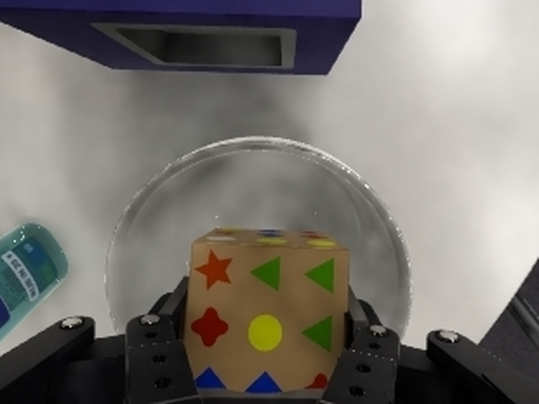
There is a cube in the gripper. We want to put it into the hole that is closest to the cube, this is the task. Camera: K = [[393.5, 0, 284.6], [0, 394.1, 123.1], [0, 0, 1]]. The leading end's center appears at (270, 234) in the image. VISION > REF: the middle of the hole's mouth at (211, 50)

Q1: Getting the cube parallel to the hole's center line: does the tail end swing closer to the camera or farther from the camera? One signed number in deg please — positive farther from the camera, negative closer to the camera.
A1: 7
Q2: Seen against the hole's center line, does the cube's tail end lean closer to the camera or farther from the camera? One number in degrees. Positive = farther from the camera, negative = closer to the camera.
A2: -7
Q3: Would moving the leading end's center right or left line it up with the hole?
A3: left
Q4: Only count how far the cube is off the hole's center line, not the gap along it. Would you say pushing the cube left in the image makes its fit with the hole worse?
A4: No
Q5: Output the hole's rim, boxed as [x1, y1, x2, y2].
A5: [110, 27, 282, 66]
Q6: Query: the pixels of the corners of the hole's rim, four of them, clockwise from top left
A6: (110, 27), (280, 32), (282, 66), (164, 62)
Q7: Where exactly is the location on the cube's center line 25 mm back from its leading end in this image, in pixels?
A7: (268, 299)
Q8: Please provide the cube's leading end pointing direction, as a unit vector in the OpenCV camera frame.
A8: [0.03, -0.99, 0.17]
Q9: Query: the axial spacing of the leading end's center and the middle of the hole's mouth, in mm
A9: 74.0
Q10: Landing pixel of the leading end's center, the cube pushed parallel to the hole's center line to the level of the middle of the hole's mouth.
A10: (276, 53)
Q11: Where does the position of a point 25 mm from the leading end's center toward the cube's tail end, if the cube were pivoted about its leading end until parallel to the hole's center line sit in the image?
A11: (268, 297)
